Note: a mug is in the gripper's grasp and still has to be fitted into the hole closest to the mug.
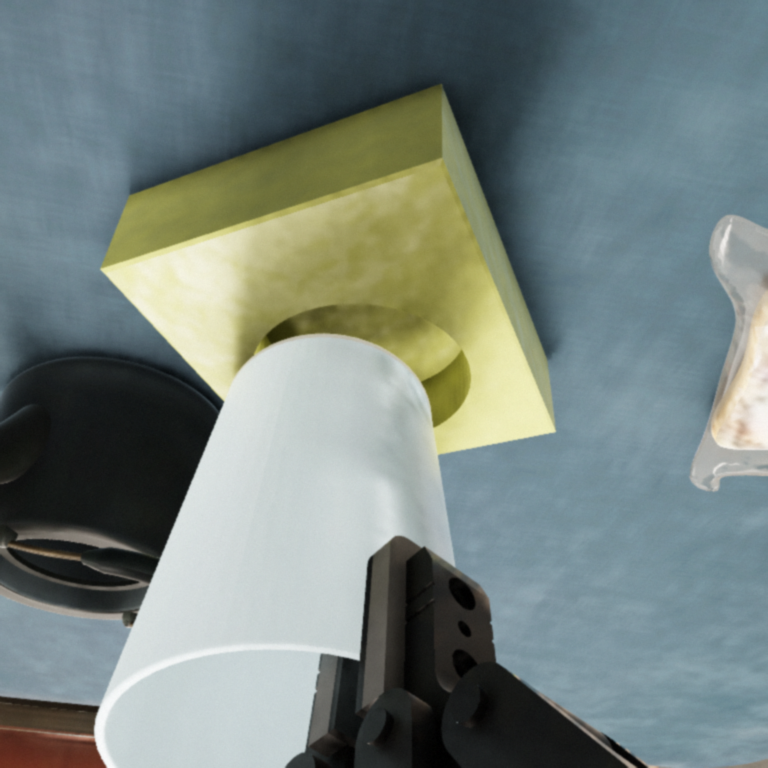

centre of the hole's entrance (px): (361, 380)
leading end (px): (328, 417)
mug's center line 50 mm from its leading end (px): (314, 543)
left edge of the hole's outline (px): (252, 370)
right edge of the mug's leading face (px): (430, 426)
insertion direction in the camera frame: [0.04, -0.78, 0.62]
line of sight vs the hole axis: 51 deg
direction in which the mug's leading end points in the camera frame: [0.01, -0.60, 0.80]
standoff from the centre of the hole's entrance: 9 mm
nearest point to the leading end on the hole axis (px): (359, 405)
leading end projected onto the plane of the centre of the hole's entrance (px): (331, 393)
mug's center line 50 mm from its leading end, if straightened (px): (313, 570)
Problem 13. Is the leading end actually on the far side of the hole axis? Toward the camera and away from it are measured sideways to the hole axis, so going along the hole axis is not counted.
yes
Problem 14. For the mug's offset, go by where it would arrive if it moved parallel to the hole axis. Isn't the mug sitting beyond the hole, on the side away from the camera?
Yes
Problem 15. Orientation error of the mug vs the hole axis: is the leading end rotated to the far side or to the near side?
far side
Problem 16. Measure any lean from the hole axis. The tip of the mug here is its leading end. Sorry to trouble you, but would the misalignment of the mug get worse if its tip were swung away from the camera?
Yes
